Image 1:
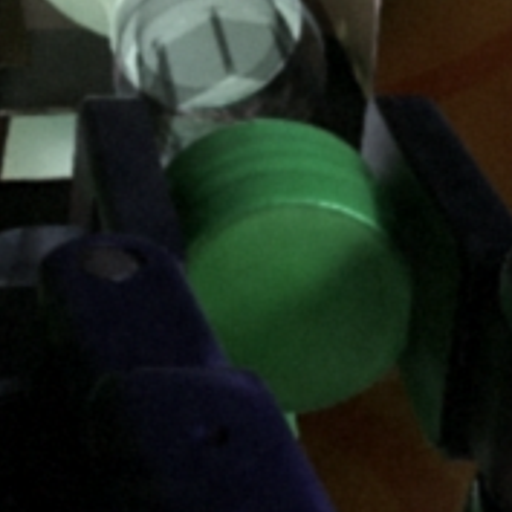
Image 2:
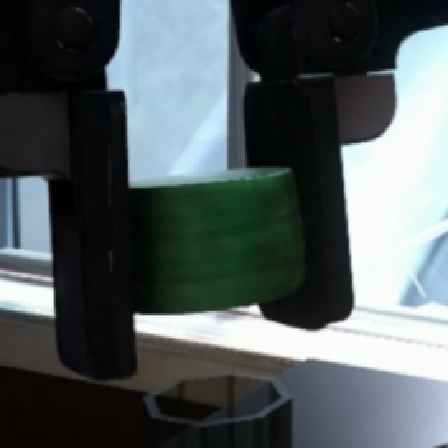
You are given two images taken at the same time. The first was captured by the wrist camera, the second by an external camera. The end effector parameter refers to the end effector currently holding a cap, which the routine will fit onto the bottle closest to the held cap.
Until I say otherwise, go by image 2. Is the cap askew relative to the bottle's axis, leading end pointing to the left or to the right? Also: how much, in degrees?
Right, 5°
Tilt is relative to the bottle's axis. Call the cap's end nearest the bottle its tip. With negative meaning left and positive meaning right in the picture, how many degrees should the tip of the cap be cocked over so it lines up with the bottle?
-5°
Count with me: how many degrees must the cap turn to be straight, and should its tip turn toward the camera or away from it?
6 degrees, away from the camera.
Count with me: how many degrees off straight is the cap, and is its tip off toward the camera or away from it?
6 degrees, toward the camera.
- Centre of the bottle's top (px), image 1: [242, 144]
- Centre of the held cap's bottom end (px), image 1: [262, 223]
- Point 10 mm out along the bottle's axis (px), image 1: [257, 195]
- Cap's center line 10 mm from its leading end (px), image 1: [276, 271]
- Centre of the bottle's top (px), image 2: [218, 397]
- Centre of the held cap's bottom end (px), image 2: [215, 297]
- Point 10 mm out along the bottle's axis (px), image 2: [218, 330]
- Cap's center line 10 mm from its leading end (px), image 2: [209, 228]
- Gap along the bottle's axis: 15.0 mm
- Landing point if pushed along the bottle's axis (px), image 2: [214, 397]
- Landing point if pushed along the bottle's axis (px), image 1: [238, 143]
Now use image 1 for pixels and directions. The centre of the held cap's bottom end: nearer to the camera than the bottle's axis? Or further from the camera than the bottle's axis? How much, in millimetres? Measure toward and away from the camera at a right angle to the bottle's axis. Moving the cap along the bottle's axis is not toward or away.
Nearer, 0.2 mm
